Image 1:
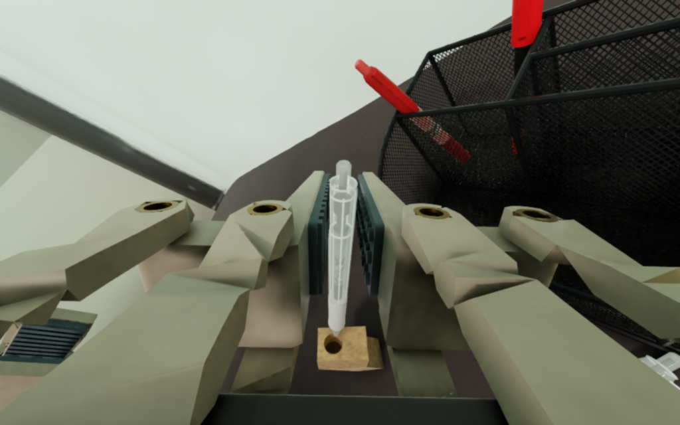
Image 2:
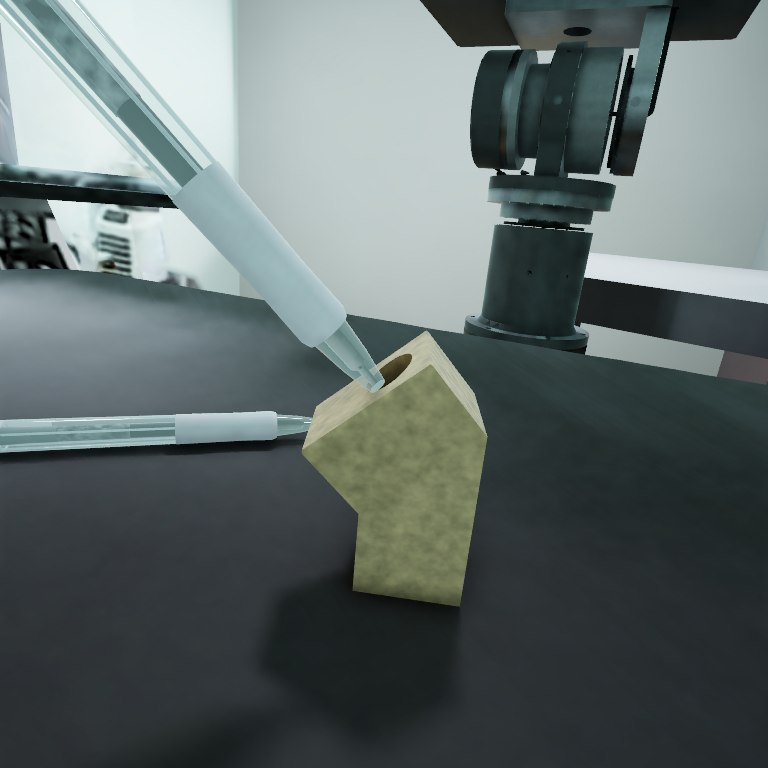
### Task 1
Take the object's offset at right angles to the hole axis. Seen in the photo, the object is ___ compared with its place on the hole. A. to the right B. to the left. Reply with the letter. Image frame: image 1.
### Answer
A

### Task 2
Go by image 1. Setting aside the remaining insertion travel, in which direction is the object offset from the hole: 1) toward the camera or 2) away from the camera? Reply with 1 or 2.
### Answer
2

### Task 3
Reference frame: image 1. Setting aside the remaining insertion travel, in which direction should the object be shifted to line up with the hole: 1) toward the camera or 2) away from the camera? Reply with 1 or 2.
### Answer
1

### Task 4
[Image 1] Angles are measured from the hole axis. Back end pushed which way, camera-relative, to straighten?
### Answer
Toward the camera.

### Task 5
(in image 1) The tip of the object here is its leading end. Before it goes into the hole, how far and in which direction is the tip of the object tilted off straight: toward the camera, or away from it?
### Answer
3° toward the camera
